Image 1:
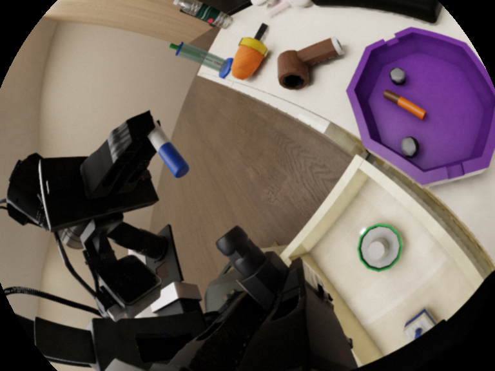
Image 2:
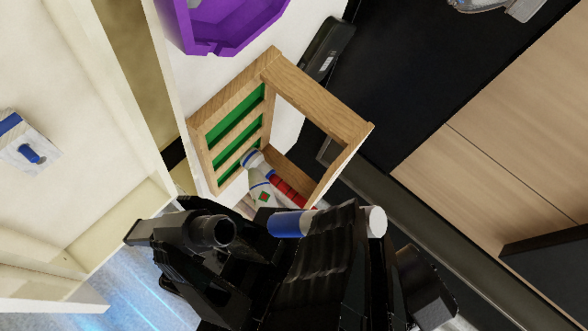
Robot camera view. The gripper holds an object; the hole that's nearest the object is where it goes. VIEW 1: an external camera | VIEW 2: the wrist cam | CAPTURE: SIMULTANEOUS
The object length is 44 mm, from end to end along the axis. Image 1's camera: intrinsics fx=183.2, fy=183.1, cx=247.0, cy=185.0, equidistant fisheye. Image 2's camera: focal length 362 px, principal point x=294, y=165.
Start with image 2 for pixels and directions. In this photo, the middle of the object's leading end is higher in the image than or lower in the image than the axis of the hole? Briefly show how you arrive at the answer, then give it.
Leading end at x=275, y=225, hole at x=225, y=230
Gap along the axis ≈ 34.9 mm
Pushed straight in, it lands at x=221, y=226
Its miss has a component of 3.9 px toward the top of the picture
Scale that way ≈ 2.36 px/mm
Offset = 3.9 / 2.36 = 1.7 mm
=> Higher
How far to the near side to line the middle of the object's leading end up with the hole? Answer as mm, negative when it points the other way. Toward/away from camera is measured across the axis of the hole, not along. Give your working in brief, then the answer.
Image 2: leading end at x=275, y=225, hole at x=225, y=230
Image 1: leading end at x=182, y=172, hole at x=226, y=233
Let g be the gap along the axis, d the offset away from image 2's camera, and s the offset downward in image 2
s ≈ -1.6 mm
In image 2 it looks 17.8 mm out along the axis: 0.56 g + 0.83 d + 0.01 s = 17.8
In image 1 it looks 34.9 mm out along the axis: 1.0 g - 0.01 d = 34.9
Solving: g = 34.9 mm, d = -2.1 mm
=> -2.1
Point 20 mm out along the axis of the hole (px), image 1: x=197, y=198
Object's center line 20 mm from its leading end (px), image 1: x=162, y=144
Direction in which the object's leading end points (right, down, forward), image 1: [0.65, 0.75, -0.14]
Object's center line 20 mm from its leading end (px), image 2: x=315, y=223
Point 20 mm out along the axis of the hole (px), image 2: x=254, y=230
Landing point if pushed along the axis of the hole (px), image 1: x=229, y=231
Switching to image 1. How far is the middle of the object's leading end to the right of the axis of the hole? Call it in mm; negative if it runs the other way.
1.6
